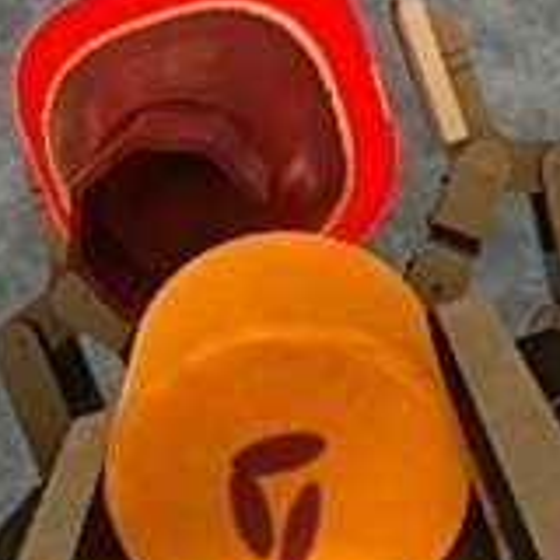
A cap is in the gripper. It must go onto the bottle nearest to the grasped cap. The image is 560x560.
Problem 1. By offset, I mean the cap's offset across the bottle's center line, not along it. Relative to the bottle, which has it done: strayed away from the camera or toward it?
away
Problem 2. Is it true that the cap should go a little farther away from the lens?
No
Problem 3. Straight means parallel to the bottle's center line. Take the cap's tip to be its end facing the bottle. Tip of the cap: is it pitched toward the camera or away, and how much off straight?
Toward, 4°
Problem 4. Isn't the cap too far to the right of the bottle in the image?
Yes
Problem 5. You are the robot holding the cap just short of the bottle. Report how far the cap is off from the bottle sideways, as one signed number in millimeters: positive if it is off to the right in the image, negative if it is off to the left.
+15.2 mm
